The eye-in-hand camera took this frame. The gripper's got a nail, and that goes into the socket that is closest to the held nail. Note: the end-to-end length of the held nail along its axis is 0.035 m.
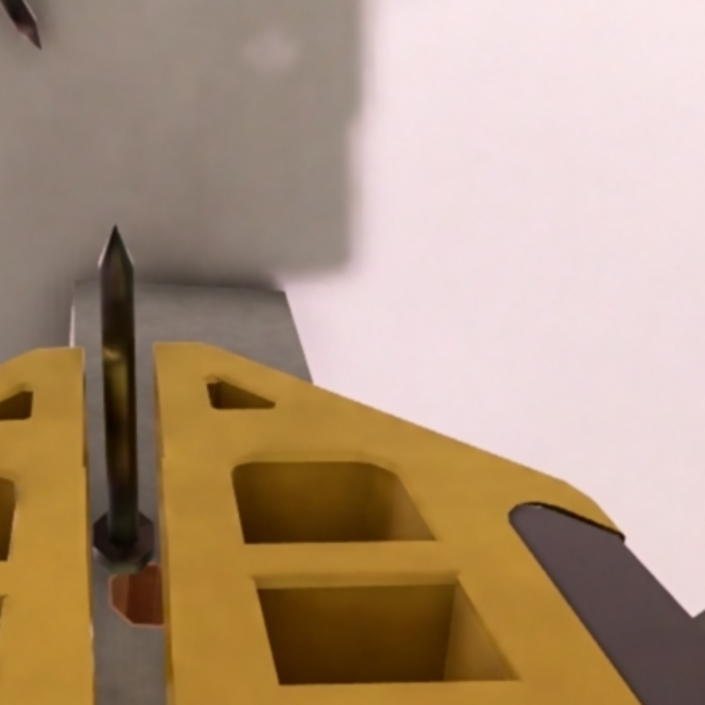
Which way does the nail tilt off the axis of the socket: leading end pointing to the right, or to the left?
right

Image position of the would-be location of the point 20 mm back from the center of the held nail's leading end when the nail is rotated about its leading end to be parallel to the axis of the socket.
(140, 360)

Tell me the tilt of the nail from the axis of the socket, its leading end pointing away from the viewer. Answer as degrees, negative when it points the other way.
5

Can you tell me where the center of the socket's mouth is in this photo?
(145, 593)

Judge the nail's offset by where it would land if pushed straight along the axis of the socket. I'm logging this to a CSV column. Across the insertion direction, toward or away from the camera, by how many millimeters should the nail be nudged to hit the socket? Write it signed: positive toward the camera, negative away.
-2

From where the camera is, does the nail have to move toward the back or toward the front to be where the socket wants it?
back

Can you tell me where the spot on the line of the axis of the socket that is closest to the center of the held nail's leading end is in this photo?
(151, 532)

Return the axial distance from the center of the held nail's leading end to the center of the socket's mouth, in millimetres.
7 mm

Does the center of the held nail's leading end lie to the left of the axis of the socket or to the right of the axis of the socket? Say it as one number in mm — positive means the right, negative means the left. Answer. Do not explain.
-2

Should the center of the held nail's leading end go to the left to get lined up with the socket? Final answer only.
no

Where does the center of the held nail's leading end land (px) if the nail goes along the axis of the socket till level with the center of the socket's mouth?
(118, 608)
